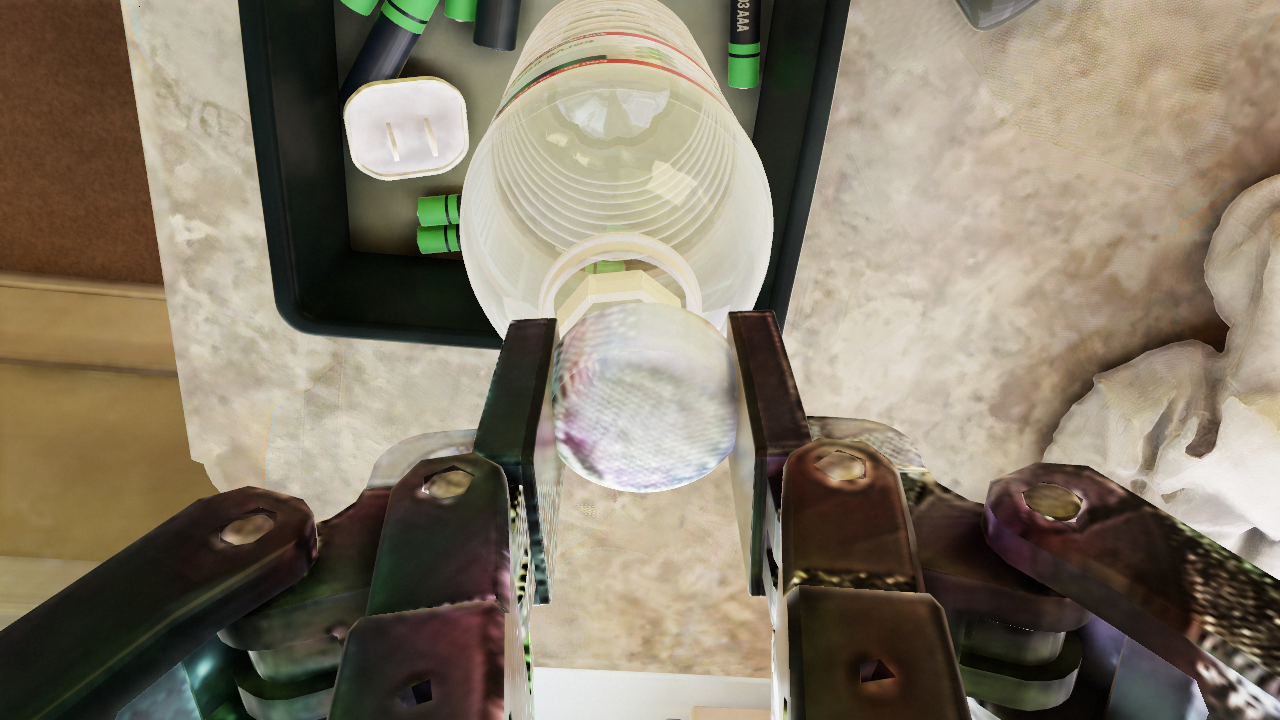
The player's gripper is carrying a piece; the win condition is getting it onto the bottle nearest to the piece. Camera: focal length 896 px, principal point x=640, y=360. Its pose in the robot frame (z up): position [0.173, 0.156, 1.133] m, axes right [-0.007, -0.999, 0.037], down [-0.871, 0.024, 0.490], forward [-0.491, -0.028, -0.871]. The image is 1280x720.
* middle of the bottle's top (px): x=621, y=350
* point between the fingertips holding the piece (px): x=642, y=369
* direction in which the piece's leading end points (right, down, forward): [-0.01, -0.63, 0.78]
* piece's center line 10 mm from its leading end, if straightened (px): x=645, y=416
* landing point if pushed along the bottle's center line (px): x=639, y=330
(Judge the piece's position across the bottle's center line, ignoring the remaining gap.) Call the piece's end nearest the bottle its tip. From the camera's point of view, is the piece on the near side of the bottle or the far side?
The near side.
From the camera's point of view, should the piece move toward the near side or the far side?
Toward the far side.
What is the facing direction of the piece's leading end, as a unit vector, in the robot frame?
[0.17, -0.02, -0.99]
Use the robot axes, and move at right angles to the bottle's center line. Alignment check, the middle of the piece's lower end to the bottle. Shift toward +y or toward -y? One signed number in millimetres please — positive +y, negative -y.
3
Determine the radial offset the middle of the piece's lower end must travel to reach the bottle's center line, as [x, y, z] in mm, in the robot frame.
[-3.5, 2.8, 0.0]
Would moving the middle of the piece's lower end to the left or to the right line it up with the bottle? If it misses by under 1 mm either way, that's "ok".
left
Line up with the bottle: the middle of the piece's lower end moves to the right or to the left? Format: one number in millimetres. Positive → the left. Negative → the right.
3
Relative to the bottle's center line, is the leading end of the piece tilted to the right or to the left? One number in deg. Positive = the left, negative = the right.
-2
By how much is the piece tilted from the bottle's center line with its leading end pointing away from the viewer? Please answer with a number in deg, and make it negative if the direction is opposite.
-10
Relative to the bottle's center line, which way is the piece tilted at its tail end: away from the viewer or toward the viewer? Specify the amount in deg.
away, 10 degrees
